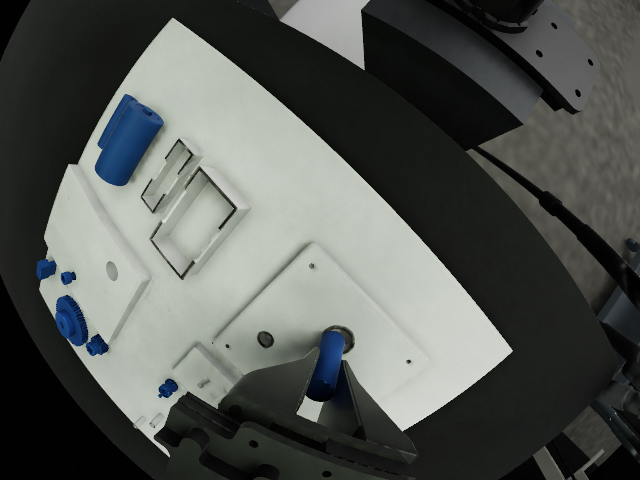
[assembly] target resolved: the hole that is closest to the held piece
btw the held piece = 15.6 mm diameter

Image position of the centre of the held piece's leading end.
[332, 340]
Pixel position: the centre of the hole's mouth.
[337, 340]
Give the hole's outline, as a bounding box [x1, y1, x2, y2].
[324, 329, 351, 352]
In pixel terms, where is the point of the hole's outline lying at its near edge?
[340, 329]
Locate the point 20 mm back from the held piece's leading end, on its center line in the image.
[327, 358]
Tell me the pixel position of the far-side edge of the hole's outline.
[335, 351]
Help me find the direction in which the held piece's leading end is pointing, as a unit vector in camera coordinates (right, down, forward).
[0.18, -0.21, 0.96]
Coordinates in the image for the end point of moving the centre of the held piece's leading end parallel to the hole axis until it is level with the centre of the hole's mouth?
[333, 339]
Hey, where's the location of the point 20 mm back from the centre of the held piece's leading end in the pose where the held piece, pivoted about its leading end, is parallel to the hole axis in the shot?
[328, 356]
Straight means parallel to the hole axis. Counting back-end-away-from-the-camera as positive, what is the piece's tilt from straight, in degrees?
3.6 degrees
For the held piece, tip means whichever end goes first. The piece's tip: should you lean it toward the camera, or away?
away
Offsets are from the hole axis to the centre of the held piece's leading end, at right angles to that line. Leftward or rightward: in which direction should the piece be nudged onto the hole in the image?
Rightward
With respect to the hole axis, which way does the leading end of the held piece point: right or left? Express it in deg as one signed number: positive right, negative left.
0.4
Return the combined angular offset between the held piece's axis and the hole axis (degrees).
3.6
